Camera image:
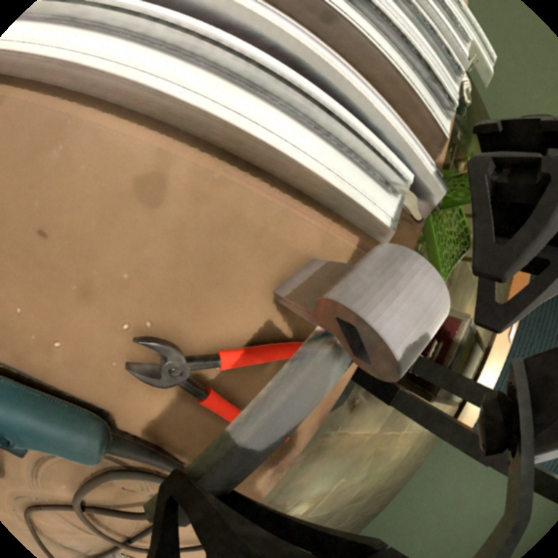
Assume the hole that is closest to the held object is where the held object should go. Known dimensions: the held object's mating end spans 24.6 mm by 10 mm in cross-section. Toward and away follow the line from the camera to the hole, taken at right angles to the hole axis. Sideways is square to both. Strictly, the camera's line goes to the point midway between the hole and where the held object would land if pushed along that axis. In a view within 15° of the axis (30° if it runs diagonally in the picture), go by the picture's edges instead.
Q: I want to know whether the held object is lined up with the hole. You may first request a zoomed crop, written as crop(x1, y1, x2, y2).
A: crop(160, 270, 410, 520)
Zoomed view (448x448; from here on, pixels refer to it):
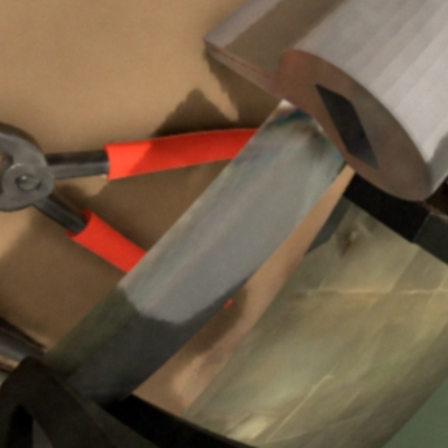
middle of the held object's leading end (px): (319, 134)
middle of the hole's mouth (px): (349, 129)
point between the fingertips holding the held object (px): (62, 388)
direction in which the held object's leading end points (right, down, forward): [0.66, -0.72, 0.22]
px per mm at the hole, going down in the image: 4.2
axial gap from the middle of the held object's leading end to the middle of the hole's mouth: 6 mm
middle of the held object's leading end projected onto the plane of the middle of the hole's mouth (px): (335, 118)

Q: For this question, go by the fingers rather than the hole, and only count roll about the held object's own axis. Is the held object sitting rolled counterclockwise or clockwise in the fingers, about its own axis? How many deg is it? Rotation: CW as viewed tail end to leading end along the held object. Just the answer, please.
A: 9.0° clockwise

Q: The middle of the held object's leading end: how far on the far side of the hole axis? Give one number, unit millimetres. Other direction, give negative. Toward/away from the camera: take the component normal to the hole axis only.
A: 1

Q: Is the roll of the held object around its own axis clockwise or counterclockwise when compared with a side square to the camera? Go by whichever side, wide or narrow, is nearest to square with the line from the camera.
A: counterclockwise

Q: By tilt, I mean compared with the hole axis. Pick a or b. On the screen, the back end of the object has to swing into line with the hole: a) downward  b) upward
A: b

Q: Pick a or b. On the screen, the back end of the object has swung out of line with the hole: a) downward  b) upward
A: a

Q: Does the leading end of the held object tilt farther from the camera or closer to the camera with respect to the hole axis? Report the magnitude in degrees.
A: 5.5° closer

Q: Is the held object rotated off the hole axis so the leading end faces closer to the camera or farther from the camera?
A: closer

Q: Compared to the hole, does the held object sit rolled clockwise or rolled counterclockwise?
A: clockwise
